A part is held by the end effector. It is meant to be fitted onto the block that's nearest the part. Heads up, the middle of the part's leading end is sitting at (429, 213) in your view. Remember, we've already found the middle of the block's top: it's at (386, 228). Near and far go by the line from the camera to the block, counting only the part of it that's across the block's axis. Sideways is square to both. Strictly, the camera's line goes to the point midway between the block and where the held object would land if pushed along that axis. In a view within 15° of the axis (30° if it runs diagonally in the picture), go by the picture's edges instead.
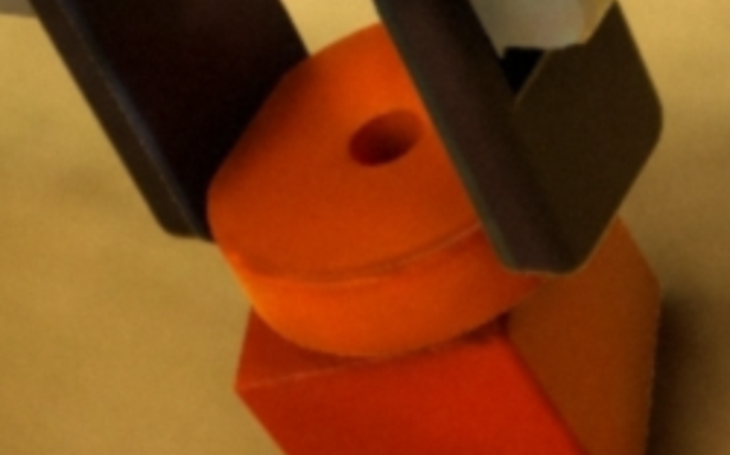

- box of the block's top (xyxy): [227, 73, 539, 391]
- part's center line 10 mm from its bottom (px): (389, 138)
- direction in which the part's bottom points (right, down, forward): [0.31, 0.72, 0.62]
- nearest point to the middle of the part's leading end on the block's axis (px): (379, 216)
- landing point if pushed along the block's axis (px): (436, 225)
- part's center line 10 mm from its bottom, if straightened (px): (384, 145)

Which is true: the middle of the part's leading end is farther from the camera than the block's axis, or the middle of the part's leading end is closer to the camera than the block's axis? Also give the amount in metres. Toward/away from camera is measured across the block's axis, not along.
0.0036 m closer

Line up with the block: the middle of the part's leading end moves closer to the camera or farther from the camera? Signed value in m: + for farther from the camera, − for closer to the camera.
+0.0036

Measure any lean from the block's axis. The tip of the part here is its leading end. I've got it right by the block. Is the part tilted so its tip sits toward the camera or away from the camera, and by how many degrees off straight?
Tip toward the camera, 3°

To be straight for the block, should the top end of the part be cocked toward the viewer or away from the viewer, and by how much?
Toward the viewer, 3°

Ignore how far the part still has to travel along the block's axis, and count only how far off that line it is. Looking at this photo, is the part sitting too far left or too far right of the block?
It's sitting too far right.

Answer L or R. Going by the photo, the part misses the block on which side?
R

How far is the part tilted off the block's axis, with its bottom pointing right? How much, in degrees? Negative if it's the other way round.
-4

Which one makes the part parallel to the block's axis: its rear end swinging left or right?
left
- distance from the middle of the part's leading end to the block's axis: 0.0054 m
